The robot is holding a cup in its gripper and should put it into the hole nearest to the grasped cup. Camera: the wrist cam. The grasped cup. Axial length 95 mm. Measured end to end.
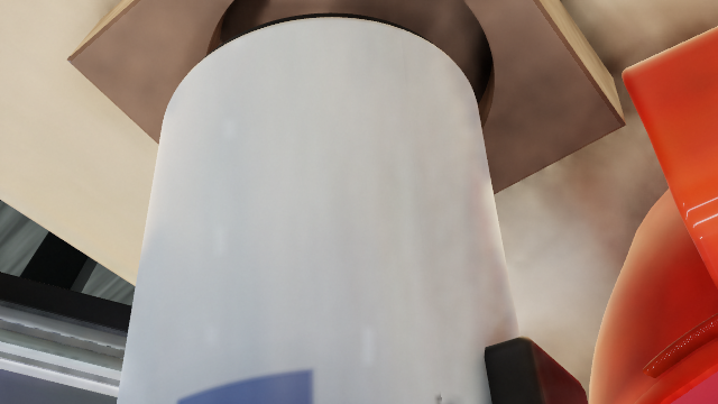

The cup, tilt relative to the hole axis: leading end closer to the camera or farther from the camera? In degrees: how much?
closer, 12°

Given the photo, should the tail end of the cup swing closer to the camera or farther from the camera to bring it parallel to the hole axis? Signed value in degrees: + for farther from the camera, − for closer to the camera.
-12

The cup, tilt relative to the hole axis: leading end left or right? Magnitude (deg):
left, 12°
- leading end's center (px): (320, 128)
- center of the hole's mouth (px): (346, 92)
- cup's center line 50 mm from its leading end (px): (325, 331)
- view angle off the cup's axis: 47°
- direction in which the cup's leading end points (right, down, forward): [-0.05, -0.79, 0.61]
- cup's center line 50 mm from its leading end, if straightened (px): (277, 287)
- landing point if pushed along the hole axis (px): (331, 89)
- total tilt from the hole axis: 17°
